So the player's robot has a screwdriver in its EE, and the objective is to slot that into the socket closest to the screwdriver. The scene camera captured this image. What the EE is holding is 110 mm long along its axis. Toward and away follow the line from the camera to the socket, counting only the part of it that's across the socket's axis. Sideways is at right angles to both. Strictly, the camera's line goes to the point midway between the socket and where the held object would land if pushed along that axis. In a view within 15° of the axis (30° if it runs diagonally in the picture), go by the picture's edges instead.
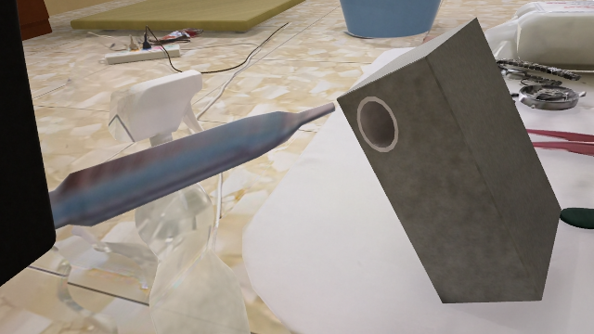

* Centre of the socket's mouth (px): (377, 124)
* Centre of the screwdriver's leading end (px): (333, 106)
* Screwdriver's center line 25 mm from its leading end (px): (271, 129)
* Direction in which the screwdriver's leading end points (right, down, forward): [0.68, -0.32, 0.66]
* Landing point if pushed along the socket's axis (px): (352, 93)
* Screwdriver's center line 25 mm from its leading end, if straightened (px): (283, 141)
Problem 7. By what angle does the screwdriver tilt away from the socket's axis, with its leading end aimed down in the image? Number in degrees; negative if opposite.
10.3
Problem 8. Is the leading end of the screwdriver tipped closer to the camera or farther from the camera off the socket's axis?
Closer
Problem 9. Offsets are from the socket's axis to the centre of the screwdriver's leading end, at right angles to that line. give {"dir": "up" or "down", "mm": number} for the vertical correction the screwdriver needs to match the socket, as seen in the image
{"dir": "down", "mm": 12.3}
